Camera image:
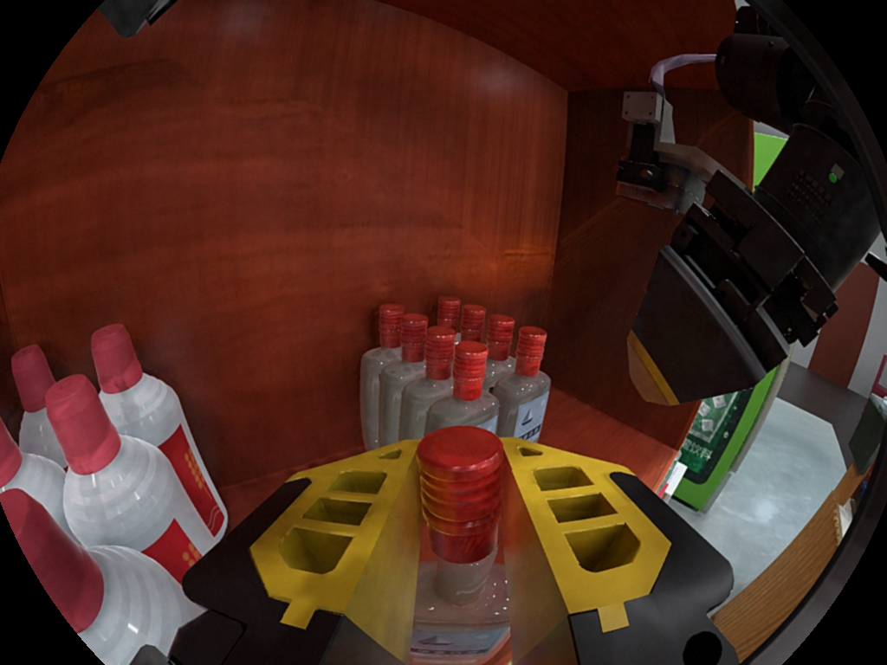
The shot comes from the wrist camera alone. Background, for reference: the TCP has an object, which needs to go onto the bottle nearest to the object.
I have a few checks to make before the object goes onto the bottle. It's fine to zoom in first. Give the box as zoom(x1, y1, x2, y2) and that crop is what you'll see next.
zoom(370, 400, 560, 590)
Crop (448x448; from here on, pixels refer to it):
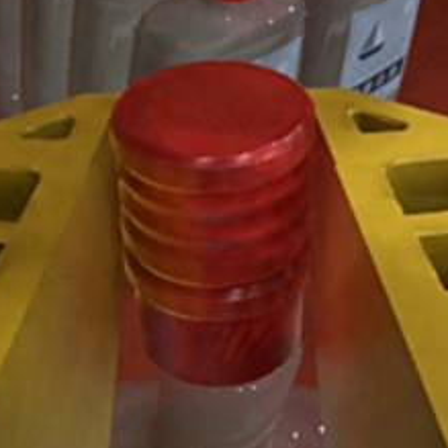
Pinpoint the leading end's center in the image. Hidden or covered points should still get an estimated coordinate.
[220, 331]
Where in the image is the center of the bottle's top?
[234, 344]
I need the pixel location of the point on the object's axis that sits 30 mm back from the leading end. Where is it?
[214, 152]
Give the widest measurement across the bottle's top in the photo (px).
136 px
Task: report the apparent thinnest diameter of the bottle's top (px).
108 px
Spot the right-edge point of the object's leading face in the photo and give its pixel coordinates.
[300, 337]
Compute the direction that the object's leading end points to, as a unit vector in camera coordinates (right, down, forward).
[0.05, 0.98, 0.19]
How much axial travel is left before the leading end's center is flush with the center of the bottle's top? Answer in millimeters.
3.6 mm
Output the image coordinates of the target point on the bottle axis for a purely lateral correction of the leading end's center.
[237, 330]
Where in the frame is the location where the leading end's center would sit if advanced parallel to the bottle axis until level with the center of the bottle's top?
[217, 345]
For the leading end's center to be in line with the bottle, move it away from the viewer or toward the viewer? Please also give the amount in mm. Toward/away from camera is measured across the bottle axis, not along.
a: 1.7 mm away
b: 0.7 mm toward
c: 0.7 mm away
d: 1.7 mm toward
c
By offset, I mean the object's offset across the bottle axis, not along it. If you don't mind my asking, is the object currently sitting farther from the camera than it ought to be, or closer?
closer
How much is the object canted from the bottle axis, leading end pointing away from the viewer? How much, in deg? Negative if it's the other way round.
-8
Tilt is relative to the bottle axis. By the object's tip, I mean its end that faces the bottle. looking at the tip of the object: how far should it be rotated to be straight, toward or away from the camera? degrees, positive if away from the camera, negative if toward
+8°
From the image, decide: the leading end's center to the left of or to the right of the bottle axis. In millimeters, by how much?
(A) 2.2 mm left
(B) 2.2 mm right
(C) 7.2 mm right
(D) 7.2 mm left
A
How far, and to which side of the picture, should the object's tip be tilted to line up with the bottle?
9° to the left
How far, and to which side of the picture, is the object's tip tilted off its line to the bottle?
9° to the right
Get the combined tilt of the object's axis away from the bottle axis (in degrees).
12 deg
